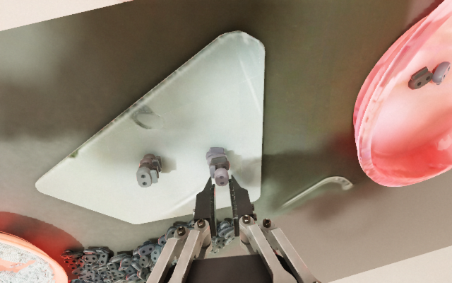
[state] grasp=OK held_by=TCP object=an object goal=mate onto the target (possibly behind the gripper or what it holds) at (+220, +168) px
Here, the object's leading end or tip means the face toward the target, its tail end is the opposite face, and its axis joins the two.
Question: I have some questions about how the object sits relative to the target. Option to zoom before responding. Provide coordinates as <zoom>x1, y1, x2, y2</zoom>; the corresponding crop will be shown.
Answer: <zoom>150, 120, 250, 220</zoom>
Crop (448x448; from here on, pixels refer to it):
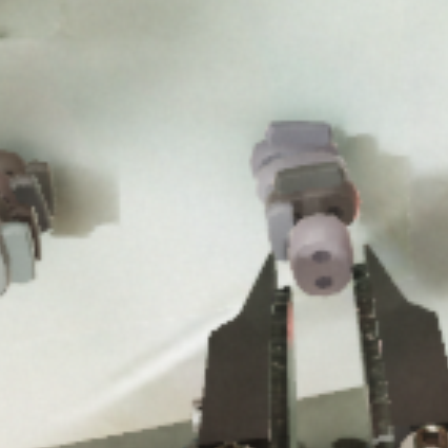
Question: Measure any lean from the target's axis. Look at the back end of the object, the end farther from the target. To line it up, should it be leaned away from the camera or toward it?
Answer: Toward it
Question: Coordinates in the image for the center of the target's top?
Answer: (315, 216)
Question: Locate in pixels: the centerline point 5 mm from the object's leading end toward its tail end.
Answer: (321, 261)
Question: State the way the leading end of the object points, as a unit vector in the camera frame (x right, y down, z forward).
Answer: [-0.08, -0.66, 0.74]
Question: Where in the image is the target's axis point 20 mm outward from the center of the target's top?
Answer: (329, 278)
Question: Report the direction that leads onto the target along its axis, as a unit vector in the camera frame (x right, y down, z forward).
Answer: [-0.17, -0.53, 0.83]
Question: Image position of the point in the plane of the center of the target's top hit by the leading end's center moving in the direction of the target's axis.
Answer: (314, 217)
